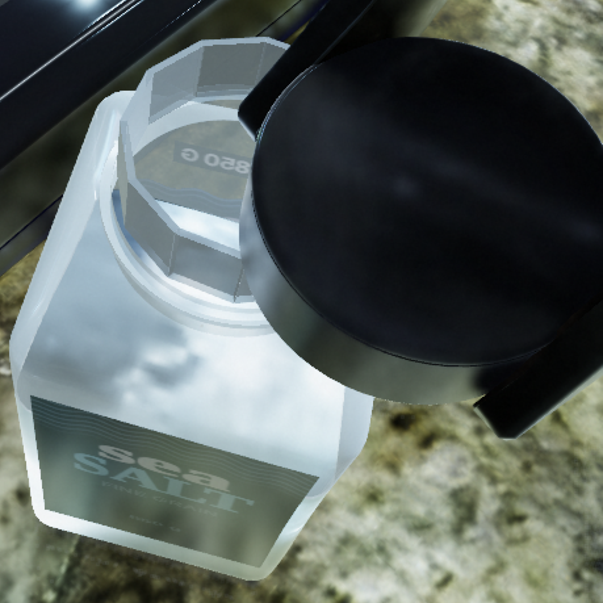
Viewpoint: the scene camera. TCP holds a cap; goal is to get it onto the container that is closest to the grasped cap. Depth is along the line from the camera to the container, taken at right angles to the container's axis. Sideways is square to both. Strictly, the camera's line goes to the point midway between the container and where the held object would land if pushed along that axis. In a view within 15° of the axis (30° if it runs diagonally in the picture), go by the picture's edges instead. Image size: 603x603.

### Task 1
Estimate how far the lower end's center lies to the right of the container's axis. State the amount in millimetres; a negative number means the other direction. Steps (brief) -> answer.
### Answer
Lower end at (406, 241), container at (257, 140)
Gap along the axis ≈ 5.4 mm
Pushed straight on, it lands at (397, 257)
Its miss has a component of 173.4 px right
Scale that way ≈ 5.81 px/mm
Offset = 173.4 / 5.81 = 29.8 mm
So: 29.8
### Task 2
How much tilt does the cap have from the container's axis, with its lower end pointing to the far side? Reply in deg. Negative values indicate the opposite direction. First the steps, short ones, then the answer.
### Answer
Lower end at (406, 241)
10 mm back along its center line: (422, 212)
If it were straight, that would be at (424, 210)
The difference has a component of 3.5 px to the near side
At about 5.22 px/mm, that's 3.5 / 5.22 = 0.7 mm
Its rear end leans asin(0.7 / 10) = 4° that way, so its lower end points to the far side
So: 4
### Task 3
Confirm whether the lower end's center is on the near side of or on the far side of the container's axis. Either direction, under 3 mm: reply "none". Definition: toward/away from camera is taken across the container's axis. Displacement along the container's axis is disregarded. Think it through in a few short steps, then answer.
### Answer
Lower end at (406, 241), container at (257, 140)
Gap along the axis ≈ 5.4 mm
Pushed straight on, it lands at (397, 257)
Its miss has a component of 57.1 px to the near side
Scale that way ≈ 4.73 px/mm
Offset = 57.1 / 4.73 = 12.1 mm
So: Near side
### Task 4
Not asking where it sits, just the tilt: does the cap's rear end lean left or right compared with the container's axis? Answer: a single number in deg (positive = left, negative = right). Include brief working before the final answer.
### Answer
Lower end at (406, 241)
10 mm back along its center line: (422, 212)
If it were straight, that would be at (424, 210)
The difference has a component of 1.8 px left
At about 6.58 px/mm, that's 1.8 / 6.58 = 0.3 mm
Its rear end leans asin(0.3 / 10) = 2° that way, so its lower end points right
So: 2
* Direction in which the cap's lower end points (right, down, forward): [-0.04, 0.48, 0.88]
